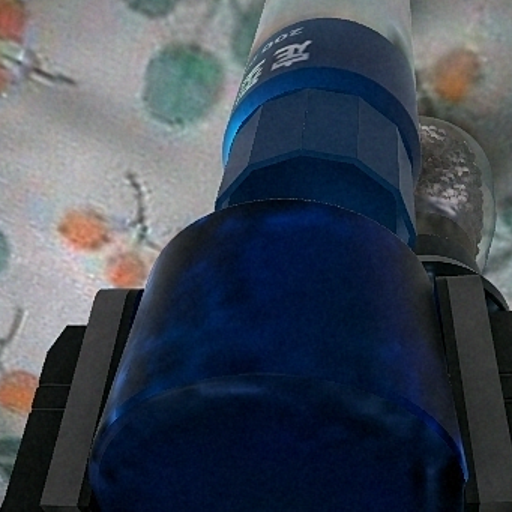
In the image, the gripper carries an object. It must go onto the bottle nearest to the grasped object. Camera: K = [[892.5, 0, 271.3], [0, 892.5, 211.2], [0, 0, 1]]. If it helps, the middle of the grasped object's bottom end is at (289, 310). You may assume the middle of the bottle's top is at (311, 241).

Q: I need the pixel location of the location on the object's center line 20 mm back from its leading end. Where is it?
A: (282, 410)

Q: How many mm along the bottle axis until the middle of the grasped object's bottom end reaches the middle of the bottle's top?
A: 36.5 mm

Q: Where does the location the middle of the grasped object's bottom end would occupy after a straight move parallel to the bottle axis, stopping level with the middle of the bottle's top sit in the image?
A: (304, 195)

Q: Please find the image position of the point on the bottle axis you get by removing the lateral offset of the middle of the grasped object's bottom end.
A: (298, 361)

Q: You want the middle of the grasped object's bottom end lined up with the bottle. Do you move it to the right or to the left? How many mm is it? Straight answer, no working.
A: 2.5 mm right

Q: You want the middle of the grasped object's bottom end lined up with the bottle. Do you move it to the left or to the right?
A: right

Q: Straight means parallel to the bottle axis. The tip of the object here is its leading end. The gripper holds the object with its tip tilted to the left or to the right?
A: The tip is tilted to the left.

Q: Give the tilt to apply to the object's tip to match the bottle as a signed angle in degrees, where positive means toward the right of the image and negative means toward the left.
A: +3°

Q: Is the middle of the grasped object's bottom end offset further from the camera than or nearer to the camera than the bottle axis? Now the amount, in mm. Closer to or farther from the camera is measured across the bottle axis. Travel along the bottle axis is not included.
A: 10.4 mm nearer

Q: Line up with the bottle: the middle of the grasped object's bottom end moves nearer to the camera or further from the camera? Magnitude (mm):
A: 10.4 mm further

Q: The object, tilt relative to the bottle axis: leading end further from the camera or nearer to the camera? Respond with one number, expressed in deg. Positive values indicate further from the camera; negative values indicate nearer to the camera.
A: -7

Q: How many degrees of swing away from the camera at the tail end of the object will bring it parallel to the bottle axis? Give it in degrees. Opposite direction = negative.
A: -7
